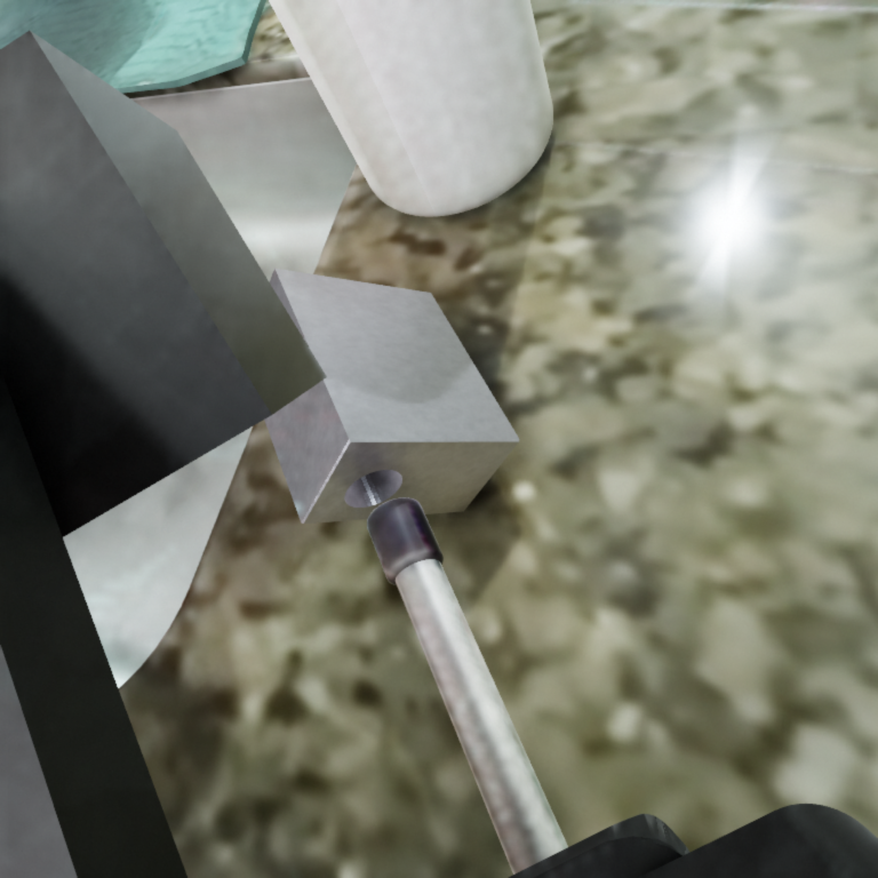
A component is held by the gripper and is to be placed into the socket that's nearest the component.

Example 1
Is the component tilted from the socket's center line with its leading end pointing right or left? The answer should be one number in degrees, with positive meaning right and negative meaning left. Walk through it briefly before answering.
Leading end at (392, 512)
50 mm back along its center line: (474, 710)
If it were straight, that would be at (480, 709)
The difference has a component of 5.1 px left
At about 4.92 px/mm, that's 5.1 / 4.92 = 1.0 mm
Its rear end leans asin(1.0 / 50) = 1° that way, so its leading end points right
So: 1

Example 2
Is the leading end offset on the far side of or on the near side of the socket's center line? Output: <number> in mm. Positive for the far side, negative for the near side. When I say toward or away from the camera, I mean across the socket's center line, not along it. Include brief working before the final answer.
Leading end at (392, 512), socket at (373, 489)
Gap along the axis ≈ 5.9 mm
Pushed straight in, it lands at (383, 493)
Its miss has a component of 7.8 px to the far side
Scale that way ≈ 2.05 px/mm
Offset = 7.8 / 2.05 = 3.8 mm
So: 3.8

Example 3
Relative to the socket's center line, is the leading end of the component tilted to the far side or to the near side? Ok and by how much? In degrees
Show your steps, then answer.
Leading end at (392, 512)
50 mm back along its center line: (474, 710)
If it were straight, that would be at (480, 709)
The difference has a component of 1.2 px to the near side
At about 1.04 px/mm, that's 1.2 / 1.04 = 1.2 mm
Its rear end leans asin(1.2 / 50) = 1° that way, so its leading end points to the far side
So: Far side, 1°

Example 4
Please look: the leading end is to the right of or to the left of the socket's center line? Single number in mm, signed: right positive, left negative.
1.8
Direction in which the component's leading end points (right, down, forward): [-0.37, -0.75, 0.55]
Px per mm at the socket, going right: 4.1
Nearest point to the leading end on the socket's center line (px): (382, 508)
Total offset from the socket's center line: 4.2 mm
